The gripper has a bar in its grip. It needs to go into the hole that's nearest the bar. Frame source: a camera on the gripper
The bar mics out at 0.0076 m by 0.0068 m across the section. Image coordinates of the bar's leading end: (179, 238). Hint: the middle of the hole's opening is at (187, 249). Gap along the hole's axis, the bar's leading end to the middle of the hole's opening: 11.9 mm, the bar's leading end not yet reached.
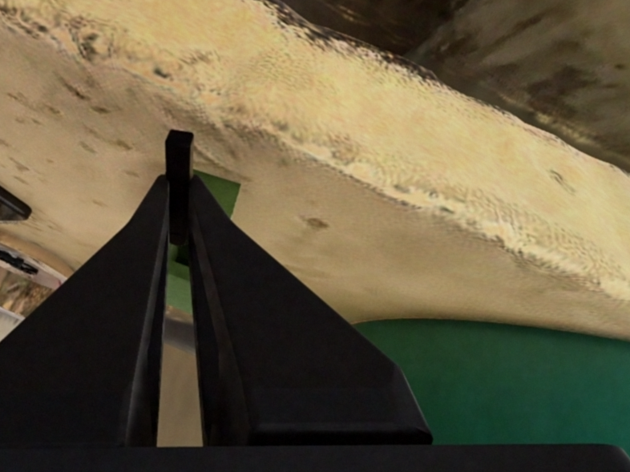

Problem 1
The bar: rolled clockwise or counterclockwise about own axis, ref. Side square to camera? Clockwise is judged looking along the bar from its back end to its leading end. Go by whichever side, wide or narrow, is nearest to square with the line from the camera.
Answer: clockwise
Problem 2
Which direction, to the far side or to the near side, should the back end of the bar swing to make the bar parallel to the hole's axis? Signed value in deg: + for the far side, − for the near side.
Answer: -12.1
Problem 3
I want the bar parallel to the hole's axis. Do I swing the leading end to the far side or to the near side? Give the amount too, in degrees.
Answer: far side, 12.1°
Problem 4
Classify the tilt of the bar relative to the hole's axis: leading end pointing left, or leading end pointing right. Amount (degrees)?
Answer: right, 1.1°
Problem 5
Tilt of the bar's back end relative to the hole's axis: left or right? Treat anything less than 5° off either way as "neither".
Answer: neither
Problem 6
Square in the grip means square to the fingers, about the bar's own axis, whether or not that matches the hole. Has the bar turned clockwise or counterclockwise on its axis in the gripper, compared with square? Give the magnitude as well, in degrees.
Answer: clockwise, 14.8°
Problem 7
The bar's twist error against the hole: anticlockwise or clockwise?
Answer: The twist error is anticlockwise.
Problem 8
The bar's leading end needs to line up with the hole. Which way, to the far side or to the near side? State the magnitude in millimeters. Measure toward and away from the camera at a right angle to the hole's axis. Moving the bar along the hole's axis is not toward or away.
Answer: far side, 0.4 mm
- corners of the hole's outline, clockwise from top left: (177, 230), (208, 241), (198, 270), (166, 258)
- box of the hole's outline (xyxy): [166, 230, 208, 270]
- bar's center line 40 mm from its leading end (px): (179, 154)
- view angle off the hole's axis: 19.9°
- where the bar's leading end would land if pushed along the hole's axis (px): (179, 250)
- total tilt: 12.1°
